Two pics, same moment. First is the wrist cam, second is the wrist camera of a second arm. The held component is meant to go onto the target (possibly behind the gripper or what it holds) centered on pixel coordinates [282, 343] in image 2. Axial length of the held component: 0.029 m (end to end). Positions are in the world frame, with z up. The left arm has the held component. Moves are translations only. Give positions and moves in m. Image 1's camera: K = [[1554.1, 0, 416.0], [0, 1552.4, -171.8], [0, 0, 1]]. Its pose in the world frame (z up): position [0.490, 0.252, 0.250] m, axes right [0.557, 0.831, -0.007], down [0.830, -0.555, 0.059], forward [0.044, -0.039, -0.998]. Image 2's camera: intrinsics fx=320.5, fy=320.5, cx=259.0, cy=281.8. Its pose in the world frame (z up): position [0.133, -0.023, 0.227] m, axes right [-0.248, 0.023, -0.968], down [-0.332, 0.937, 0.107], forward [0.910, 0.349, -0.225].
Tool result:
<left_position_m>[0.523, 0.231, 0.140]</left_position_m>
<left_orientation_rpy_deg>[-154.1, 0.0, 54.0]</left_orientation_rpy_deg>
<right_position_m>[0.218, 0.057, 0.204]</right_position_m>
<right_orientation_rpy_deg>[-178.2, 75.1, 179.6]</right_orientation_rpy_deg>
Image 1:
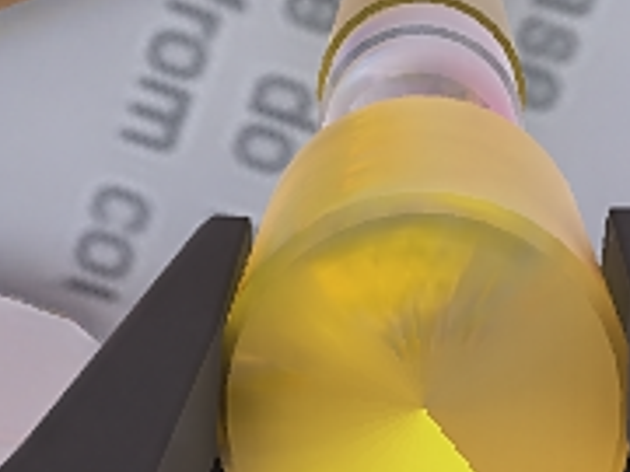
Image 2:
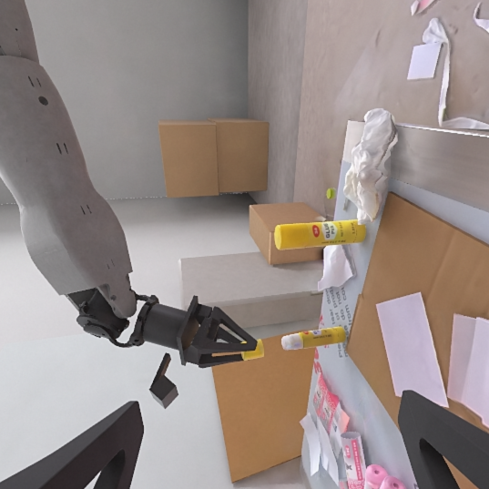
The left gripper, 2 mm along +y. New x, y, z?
[0.523, 0.233, 0.140]
